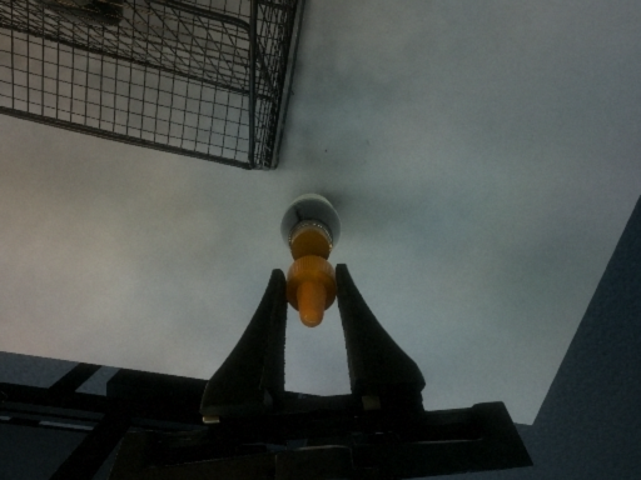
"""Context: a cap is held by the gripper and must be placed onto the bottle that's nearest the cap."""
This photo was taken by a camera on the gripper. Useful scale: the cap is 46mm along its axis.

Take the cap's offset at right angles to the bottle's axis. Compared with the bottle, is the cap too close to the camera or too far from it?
Too far

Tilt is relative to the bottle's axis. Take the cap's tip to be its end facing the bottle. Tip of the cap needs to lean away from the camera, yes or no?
Yes

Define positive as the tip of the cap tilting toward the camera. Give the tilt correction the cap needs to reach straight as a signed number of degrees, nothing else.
-5
